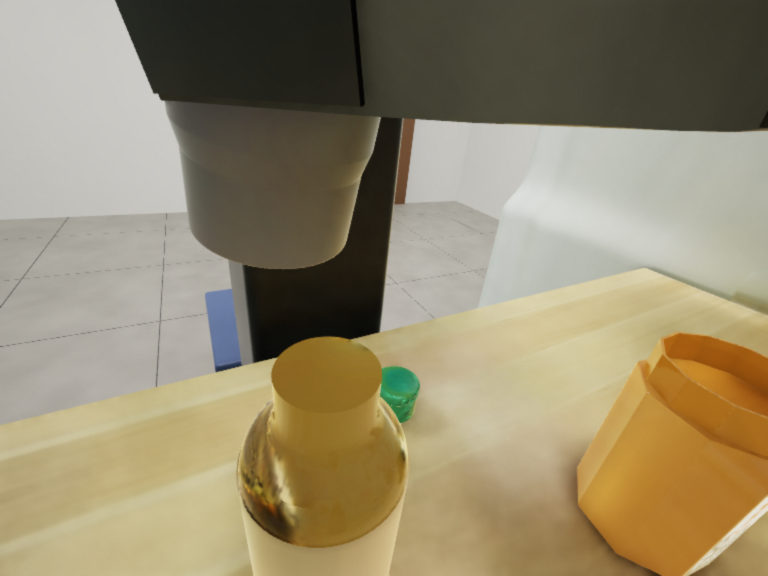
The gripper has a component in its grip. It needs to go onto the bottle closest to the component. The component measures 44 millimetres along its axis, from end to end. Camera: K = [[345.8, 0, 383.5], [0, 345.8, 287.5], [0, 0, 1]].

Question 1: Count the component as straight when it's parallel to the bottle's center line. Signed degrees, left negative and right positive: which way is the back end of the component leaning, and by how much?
+7°

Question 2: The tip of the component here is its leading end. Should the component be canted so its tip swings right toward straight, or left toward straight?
Right

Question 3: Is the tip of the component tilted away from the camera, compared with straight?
Yes

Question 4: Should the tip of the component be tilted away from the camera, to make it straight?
No

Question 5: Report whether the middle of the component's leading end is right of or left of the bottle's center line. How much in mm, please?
Left, 10 mm

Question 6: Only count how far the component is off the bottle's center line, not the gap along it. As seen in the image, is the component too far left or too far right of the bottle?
Too far left
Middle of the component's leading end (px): (273, 226)
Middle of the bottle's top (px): (327, 369)
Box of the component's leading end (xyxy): [189, 193, 346, 270]
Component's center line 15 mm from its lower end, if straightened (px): (268, 135)
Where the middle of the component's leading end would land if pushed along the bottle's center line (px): (281, 368)
